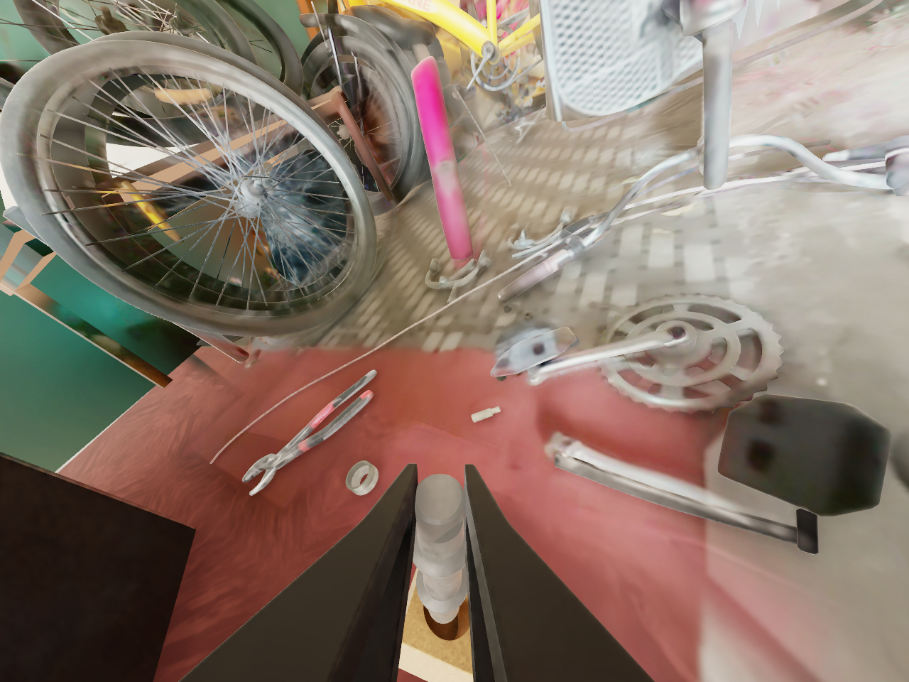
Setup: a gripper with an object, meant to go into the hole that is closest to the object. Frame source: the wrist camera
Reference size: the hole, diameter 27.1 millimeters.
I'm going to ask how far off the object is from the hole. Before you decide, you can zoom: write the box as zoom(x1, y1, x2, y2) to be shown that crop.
zoom(370, 482, 570, 682)
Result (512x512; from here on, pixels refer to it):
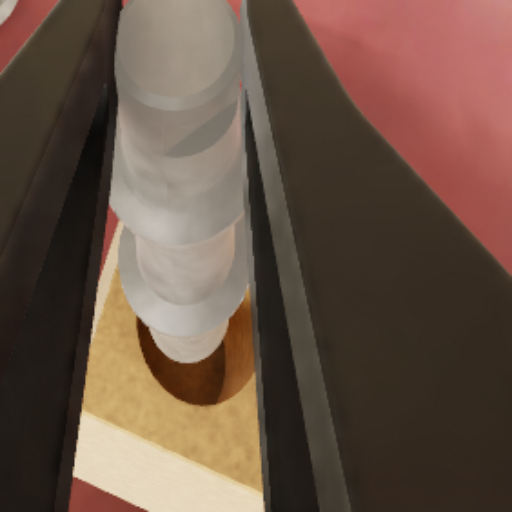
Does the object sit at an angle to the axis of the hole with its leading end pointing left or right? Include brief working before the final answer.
Leading end at [188, 310]
50 mm back along its center line: [184, 212]
If it were straight, that would be at [253, 224]
The difference has a component of 67.7 px left
At about 6.0 px/mm, that's 67.7 / 6.0 = 11.3 mm
Its tail end leans asin(11.3 / 50) = 13° that way, so its leading end points right
Final answer: Right
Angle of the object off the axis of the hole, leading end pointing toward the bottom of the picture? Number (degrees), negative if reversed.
2
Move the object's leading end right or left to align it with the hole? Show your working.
Leading end at [188, 310], hole at [202, 315]
Gap along the axis ≈ 5.7 mm
Pushed straight in, it lands at [182, 318]
Its miss has a component of 19.2 px left
Scale that way ≈ 4.8 px/mm
Offset = 19.2 / 4.8 = 4.0 mm
Final answer: Right
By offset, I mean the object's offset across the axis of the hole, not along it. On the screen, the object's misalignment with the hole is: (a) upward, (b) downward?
(b) downward
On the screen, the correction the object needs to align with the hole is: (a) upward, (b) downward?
(a) upward
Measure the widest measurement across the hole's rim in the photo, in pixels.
170
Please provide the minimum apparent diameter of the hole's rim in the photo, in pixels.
129
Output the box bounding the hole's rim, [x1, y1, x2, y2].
[136, 236, 265, 405]
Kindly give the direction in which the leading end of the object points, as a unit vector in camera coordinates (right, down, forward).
[-0.01, 0.81, 0.59]
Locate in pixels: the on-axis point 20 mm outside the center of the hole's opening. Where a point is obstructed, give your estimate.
[225, 286]
